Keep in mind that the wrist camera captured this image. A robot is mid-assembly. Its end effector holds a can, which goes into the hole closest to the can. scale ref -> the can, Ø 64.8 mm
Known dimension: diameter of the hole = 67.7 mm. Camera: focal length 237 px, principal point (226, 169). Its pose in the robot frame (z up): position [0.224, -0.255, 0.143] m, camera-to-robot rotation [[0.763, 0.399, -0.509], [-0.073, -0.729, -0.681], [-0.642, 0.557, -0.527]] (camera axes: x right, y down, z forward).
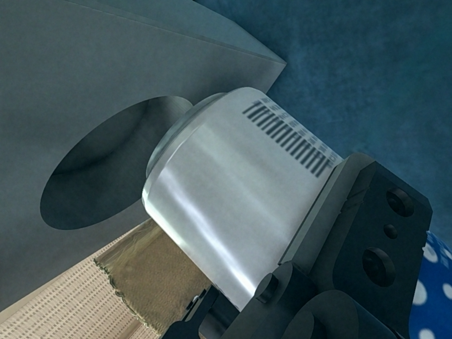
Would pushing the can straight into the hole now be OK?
Not yet. Shift the can 24.0 mm down in the image and 2.7 mm toward the camera. Then guide it straight in.
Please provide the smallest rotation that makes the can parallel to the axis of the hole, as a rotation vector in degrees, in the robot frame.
[0, 0, 0]
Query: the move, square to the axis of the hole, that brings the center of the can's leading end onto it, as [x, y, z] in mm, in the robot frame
[-3.2, -6.8, 22.9]
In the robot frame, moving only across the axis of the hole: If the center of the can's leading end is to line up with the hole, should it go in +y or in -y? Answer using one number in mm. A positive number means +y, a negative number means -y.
-6.8
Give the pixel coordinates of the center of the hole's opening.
(135, 167)
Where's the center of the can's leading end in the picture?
(193, 141)
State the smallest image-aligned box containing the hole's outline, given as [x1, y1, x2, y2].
[40, 95, 196, 229]
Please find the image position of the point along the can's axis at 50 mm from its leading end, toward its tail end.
(284, 226)
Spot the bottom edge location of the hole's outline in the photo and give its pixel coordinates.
(69, 230)
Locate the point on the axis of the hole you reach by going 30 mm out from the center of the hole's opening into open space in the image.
(187, 220)
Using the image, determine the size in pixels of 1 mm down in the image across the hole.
2.6
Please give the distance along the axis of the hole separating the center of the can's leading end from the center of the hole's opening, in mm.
8.4 mm
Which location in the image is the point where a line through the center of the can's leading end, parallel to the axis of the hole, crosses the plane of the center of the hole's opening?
(179, 128)
